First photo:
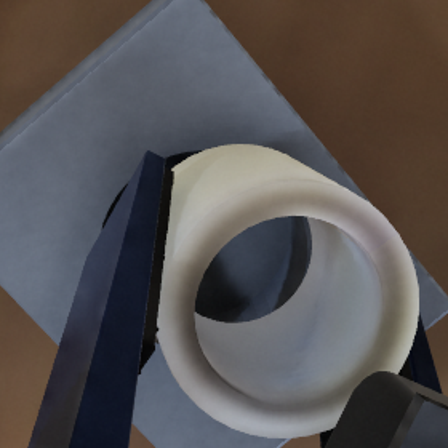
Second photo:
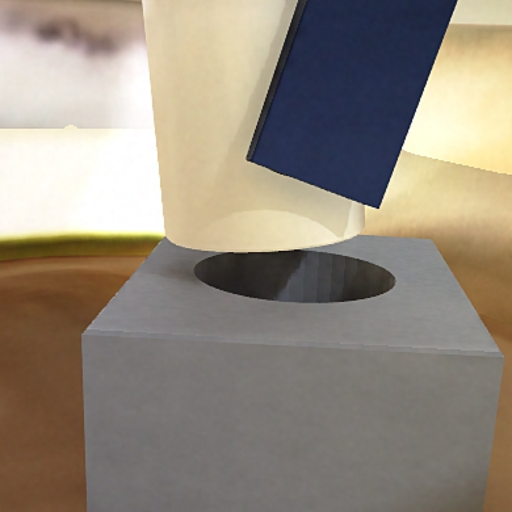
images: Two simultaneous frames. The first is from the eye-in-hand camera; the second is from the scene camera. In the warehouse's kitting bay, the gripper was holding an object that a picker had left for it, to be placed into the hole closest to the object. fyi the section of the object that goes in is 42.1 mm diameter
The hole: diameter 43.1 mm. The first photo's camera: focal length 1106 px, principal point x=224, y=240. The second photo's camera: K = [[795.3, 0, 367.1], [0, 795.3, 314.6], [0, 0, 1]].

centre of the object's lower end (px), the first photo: x=237, y=248
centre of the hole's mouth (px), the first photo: x=203, y=253
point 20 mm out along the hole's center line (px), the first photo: x=210, y=281
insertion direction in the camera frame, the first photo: [-0.08, -0.25, 0.96]
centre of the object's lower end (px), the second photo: x=266, y=232
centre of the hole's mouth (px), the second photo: x=296, y=272
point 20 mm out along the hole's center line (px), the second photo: x=301, y=180
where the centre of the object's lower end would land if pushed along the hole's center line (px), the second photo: x=265, y=269
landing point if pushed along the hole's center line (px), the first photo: x=233, y=238
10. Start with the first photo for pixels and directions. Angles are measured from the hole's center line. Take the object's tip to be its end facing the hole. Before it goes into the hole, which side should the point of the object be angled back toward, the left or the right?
It should be angled back toward the right.
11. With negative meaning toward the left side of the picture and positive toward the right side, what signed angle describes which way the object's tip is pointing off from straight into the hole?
-6°
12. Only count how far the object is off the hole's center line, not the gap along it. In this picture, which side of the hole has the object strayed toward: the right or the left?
It has strayed toward the right.
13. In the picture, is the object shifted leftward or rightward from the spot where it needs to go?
It's shifted rightward.
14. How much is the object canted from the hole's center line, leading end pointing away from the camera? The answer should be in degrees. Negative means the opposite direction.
+1
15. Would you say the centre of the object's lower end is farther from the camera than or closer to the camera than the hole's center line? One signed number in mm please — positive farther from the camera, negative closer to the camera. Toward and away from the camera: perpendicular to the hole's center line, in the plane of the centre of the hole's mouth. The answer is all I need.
-1.3
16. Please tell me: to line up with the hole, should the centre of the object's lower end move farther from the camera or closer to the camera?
farther
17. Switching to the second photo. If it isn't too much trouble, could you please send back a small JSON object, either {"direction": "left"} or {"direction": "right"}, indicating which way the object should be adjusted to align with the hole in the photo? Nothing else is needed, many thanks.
{"direction": "right"}
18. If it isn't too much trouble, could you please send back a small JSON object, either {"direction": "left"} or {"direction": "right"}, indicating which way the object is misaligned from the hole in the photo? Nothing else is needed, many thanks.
{"direction": "left"}
